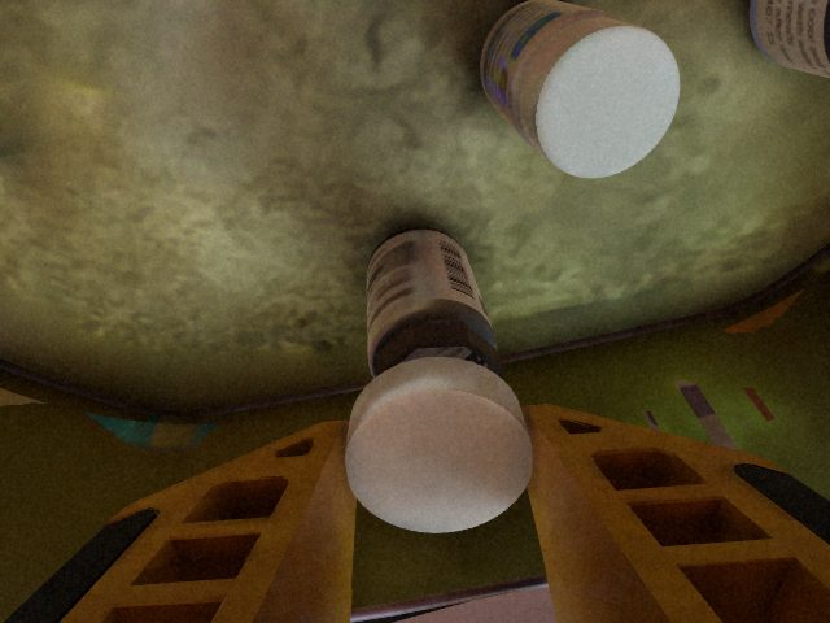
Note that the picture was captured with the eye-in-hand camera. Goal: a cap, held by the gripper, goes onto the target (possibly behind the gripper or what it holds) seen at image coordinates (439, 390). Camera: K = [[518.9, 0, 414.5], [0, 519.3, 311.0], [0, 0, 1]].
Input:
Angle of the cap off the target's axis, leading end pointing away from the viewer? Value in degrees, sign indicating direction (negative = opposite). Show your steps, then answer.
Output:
If it were straight, the cap would be seen about 48° from end-on
It's seen about 40° from end-on
Its rear end leans 48 - 40 = 8° toward the viewer, so its leading end points away from the viewer
Final answer: 8
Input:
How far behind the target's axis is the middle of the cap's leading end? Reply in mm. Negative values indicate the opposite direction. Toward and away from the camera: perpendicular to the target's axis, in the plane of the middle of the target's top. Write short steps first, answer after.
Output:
Leading end at [436, 428], target at [439, 390]
Gap along the axis ≈ 11.4 mm
Pushed straight on, it lands at [429, 388]
Its miss has a component of 3.5 px toward the viewer
Scale that way ≈ 3.49 px/mm
Offset = 3.5 / 3.49 = 1.0 mm
Final answer: -1.0
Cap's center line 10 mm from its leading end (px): [438, 466]
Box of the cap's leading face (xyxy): [350, 355, 522, 491]
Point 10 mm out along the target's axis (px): [445, 425]
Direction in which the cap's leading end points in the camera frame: [-0.01, -0.46, 0.89]
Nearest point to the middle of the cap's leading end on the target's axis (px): [446, 430]
